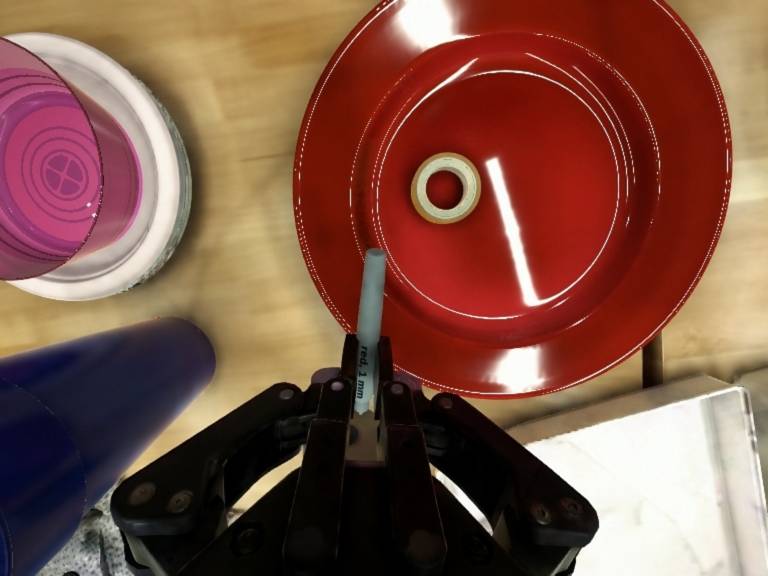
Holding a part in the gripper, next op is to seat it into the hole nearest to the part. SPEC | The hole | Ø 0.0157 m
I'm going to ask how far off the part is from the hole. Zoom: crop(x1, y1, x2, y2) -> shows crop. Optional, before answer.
crop(300, 340, 450, 490)
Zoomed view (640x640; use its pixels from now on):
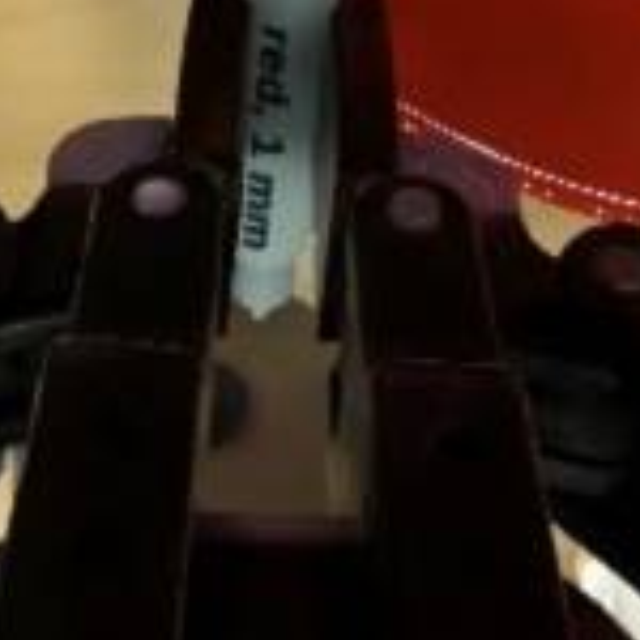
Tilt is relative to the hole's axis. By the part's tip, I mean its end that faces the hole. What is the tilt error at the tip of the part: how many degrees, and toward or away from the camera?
4.5° away from the camera
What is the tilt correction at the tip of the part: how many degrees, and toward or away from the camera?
4.5° toward the camera
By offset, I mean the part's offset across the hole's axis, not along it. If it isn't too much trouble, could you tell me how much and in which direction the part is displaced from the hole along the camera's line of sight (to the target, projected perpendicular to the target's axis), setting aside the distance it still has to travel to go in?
3.5 mm away from the camera
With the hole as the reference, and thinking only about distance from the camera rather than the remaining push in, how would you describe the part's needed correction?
Closer to the camera
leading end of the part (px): (258, 315)
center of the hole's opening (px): (194, 403)
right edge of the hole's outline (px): (251, 405)
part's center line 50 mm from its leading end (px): (285, 34)
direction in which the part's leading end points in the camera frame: [-0.10, 0.85, 0.51]
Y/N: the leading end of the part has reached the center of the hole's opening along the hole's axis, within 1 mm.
no
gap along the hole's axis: 13.2 mm
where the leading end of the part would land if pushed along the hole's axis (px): (253, 384)
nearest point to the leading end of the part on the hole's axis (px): (197, 334)
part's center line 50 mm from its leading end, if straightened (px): (279, 13)
